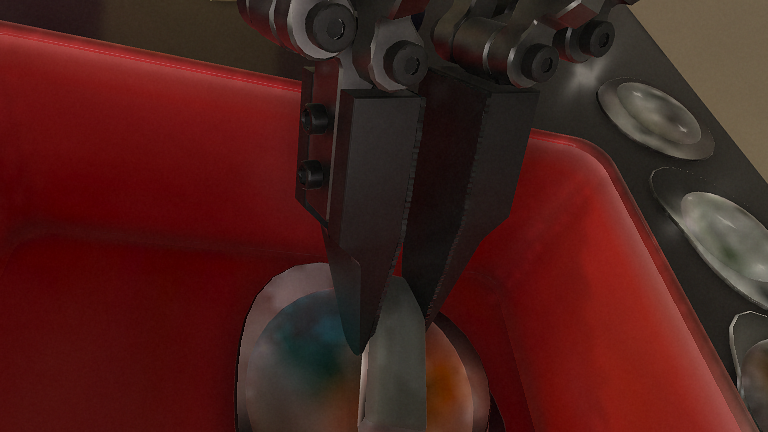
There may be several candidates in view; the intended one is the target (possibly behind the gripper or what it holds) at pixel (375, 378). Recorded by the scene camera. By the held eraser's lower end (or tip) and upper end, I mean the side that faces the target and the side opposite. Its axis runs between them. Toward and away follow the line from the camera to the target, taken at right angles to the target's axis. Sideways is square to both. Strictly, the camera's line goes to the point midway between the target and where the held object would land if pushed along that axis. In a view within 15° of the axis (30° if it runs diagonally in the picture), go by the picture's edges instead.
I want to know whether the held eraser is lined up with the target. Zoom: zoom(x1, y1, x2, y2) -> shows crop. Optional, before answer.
zoom(250, 102, 580, 432)
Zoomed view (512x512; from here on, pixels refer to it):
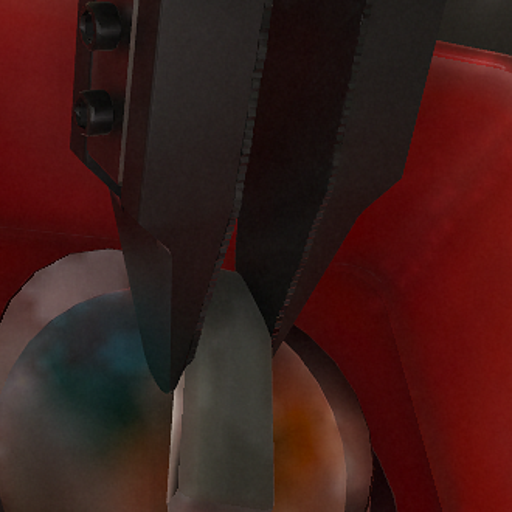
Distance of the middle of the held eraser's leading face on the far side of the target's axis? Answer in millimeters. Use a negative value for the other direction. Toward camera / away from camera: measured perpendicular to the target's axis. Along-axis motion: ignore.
0
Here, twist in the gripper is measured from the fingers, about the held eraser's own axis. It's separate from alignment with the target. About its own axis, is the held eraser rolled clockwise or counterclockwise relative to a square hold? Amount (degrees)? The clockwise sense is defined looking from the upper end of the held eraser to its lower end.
27.1° clockwise
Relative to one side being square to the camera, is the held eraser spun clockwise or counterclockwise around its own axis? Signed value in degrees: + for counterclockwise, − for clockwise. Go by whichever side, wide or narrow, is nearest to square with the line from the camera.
30.2
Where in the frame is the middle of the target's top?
[195, 428]
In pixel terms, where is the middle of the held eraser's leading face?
[213, 403]
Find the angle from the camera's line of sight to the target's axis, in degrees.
30.6
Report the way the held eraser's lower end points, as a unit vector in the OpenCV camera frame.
[-0.30, 0.63, 0.72]
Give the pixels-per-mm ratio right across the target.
6.8
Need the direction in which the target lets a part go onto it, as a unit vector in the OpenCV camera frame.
[-0.31, 0.64, 0.70]
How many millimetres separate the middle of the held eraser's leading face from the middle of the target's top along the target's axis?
9 mm
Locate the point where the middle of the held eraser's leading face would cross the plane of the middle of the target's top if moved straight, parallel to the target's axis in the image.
[194, 430]
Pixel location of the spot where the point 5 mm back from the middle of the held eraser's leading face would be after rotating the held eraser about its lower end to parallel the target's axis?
[224, 386]
